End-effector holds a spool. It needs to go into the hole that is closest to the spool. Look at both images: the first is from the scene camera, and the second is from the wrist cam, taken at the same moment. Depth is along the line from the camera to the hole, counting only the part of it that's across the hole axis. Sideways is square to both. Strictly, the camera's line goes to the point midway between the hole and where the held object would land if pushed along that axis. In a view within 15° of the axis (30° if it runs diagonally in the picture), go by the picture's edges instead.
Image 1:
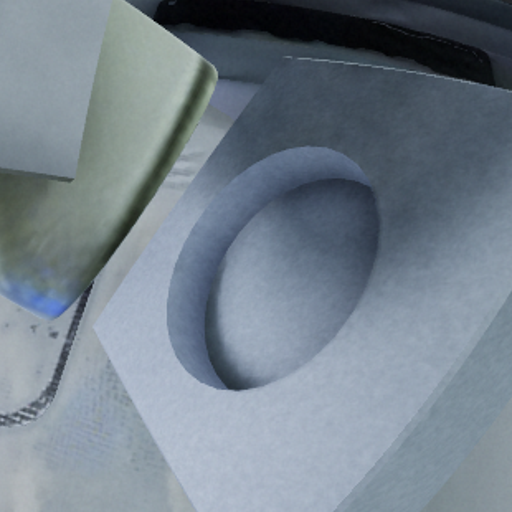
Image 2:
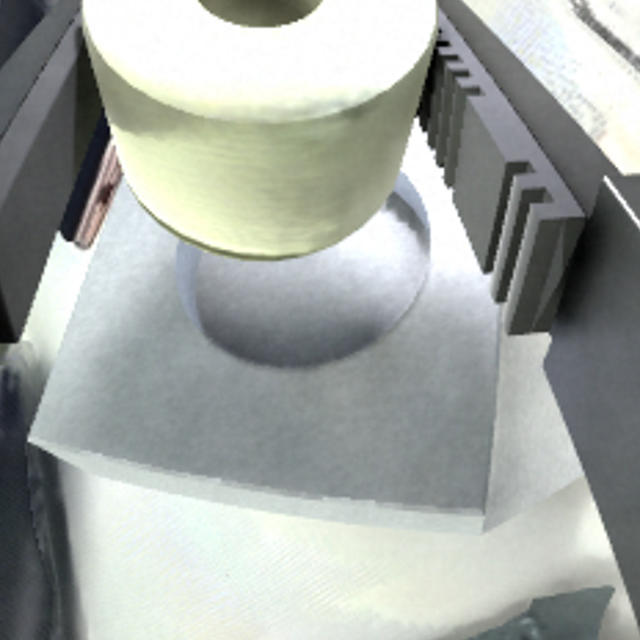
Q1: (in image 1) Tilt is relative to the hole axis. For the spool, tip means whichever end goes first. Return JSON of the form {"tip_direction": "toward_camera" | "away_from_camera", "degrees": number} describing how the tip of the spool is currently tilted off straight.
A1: {"tip_direction": "toward_camera", "degrees": 15}
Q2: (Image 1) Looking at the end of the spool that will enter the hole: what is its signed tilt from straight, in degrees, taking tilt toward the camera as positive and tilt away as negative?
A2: 15°
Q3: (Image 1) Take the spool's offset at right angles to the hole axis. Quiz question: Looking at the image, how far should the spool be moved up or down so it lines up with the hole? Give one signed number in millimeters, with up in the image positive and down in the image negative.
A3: +2.9 mm
